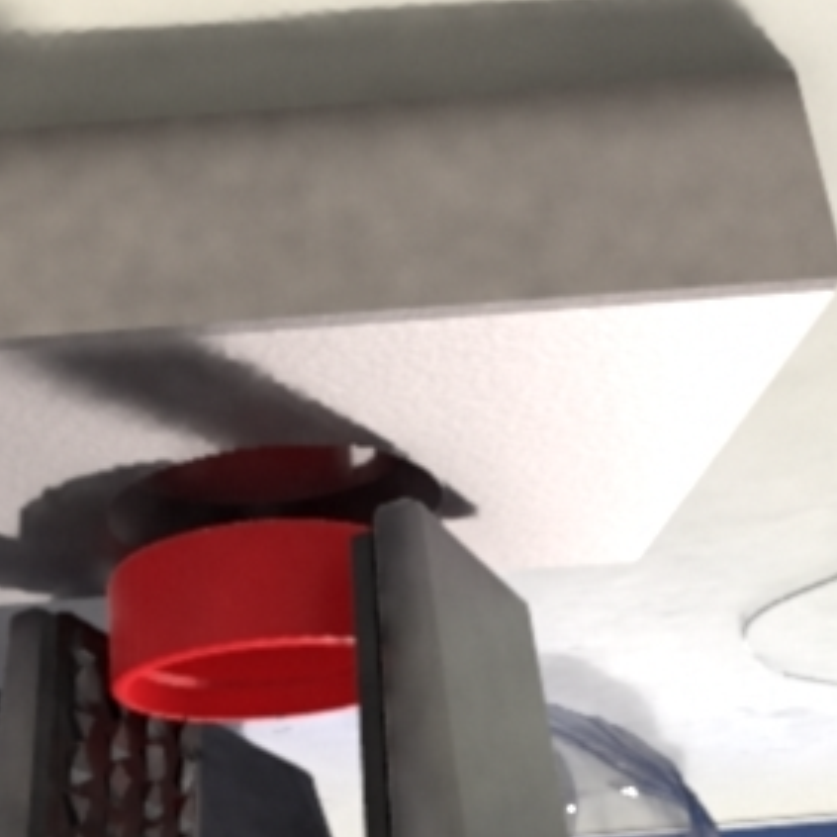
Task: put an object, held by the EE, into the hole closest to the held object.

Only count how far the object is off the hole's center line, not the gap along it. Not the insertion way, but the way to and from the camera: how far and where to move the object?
8.4 mm closer to the camera

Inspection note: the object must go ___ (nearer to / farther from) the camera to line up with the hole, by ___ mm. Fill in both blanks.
Nearer to, 8.4 mm

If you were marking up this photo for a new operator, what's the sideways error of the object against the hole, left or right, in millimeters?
Left, 1.5 mm

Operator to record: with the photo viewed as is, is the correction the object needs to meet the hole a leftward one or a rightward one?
Rightward

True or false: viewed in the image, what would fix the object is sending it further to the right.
True
